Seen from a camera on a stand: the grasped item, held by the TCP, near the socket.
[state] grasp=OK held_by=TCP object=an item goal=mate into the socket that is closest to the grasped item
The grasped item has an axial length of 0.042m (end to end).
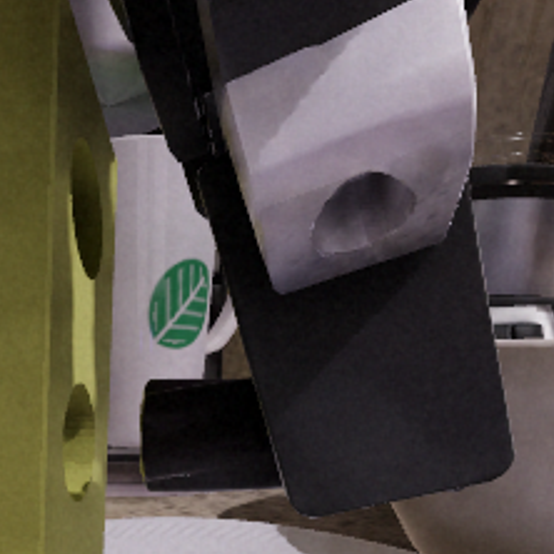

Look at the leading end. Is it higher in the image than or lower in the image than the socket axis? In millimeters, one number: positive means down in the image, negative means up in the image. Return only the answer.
-1.3

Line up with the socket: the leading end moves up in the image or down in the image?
Down

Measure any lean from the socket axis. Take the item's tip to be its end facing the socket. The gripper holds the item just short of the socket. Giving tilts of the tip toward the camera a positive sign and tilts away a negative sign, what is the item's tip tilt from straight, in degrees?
-3°

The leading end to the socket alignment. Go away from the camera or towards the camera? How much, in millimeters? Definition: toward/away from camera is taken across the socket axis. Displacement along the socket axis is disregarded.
1.3 mm away

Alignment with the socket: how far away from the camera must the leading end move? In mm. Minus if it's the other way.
1.3

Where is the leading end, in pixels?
[141, 436]

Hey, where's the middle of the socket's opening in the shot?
[80, 444]

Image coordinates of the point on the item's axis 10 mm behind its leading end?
[209, 435]

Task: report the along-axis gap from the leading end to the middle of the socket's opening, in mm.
9.7

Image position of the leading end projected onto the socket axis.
[142, 445]

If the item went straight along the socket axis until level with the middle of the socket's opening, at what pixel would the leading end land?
[78, 435]

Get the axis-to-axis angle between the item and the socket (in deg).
4
